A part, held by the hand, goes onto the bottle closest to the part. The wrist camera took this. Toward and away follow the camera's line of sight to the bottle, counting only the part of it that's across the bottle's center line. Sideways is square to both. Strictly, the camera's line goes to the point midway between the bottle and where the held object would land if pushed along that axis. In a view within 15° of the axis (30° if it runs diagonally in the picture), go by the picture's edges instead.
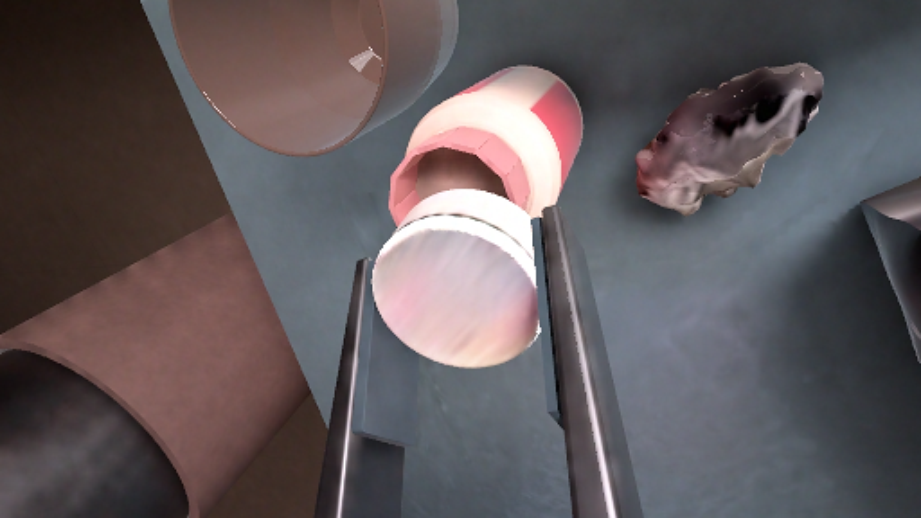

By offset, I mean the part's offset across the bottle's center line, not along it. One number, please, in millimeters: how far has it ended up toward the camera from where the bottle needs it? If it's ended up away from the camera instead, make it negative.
-7 mm
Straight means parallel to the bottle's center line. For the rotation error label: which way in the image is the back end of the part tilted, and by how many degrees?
Right, 6.0°
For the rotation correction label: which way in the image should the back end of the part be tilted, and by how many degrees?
Left, 6.0°
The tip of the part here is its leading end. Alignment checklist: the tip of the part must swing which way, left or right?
right
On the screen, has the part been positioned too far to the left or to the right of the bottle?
It has been positioned too far to the right.
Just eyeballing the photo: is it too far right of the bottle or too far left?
It's too far right.
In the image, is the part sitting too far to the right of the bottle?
Yes
